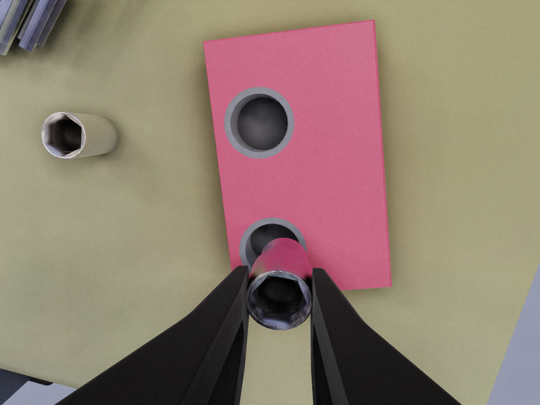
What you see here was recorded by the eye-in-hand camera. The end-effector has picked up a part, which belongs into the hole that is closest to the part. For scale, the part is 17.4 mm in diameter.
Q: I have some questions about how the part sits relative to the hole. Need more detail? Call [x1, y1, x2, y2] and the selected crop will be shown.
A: [210, 190, 340, 320]
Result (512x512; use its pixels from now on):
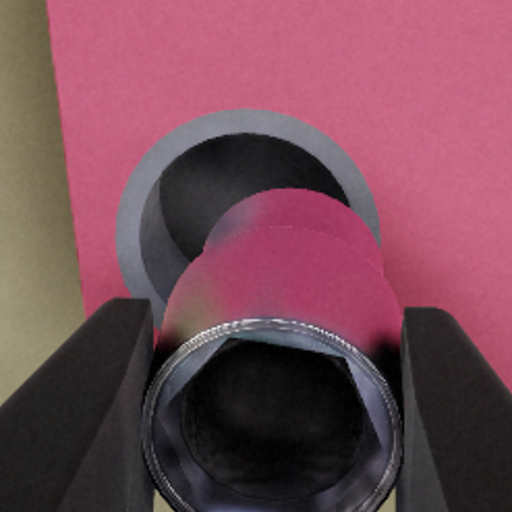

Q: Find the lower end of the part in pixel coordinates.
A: (291, 270)

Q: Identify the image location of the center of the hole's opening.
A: (247, 239)

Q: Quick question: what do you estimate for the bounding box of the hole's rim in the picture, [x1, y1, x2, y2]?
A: [139, 132, 356, 343]

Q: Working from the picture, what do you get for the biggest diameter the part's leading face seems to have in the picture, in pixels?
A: 182 px

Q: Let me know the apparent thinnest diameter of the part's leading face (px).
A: 164 px

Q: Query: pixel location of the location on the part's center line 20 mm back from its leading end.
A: (275, 401)

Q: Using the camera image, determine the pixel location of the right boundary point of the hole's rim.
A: (354, 258)

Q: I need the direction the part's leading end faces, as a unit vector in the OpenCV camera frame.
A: [0.09, -0.31, 0.95]

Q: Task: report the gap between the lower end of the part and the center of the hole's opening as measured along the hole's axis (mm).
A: 8.2 mm

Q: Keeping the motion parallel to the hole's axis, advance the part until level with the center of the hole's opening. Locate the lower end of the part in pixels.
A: (295, 241)

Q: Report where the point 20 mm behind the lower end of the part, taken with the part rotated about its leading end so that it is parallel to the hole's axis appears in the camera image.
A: (281, 358)

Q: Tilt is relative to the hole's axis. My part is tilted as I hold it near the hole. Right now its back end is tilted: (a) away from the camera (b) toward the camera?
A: a

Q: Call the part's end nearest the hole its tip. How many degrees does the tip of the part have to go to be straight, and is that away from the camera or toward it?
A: 9°, away from the camera
